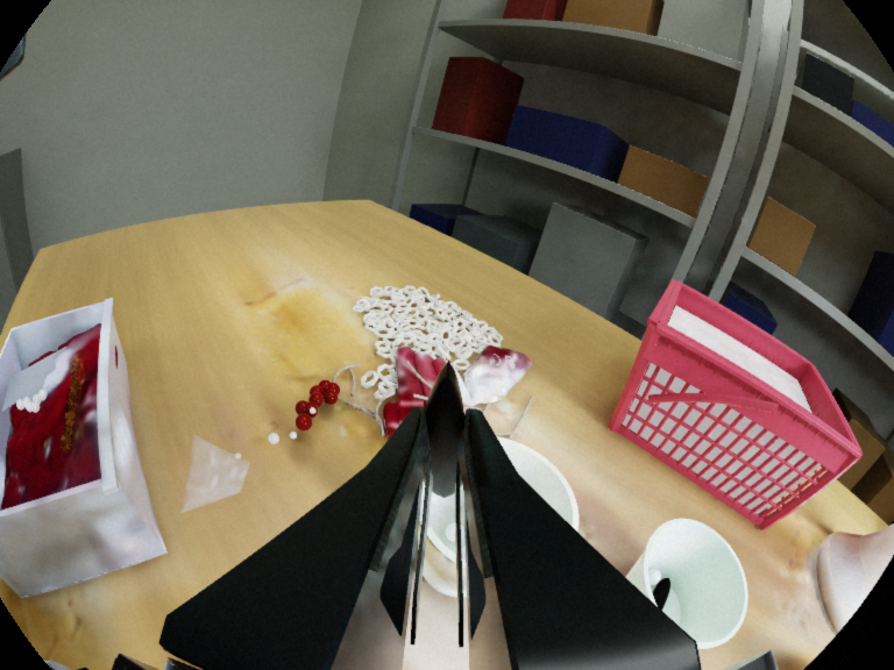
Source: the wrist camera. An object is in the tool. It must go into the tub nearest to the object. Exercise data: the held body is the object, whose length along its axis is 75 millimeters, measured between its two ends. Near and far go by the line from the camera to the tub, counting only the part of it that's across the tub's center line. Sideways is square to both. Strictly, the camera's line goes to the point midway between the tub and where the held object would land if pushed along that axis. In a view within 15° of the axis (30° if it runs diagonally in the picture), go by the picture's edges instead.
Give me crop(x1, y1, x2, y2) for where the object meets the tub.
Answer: crop(130, 170, 630, 670)
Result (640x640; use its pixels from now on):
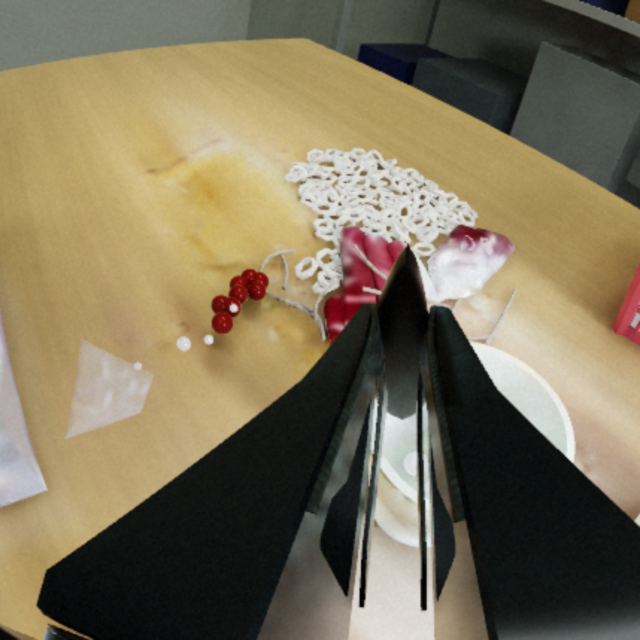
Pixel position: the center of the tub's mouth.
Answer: (475, 421)
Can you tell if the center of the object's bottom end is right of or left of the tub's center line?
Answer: Left
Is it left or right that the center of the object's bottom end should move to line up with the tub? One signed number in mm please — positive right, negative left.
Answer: 22.4
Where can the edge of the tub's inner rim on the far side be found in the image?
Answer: (503, 357)
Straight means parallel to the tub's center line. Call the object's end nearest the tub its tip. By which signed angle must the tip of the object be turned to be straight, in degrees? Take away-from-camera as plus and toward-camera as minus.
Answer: -16°
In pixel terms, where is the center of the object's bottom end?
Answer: (401, 411)
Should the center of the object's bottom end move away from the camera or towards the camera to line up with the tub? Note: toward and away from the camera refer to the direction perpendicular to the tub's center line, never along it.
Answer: Away
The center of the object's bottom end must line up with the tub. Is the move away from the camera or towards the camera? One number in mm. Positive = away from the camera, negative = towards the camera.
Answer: 11.8
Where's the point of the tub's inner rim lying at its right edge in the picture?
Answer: (565, 461)
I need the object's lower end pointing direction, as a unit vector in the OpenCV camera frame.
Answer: [-0.01, 0.73, 0.69]
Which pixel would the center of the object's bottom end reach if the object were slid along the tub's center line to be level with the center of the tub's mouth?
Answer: (400, 415)
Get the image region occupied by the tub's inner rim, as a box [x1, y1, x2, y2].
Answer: [373, 345, 566, 514]
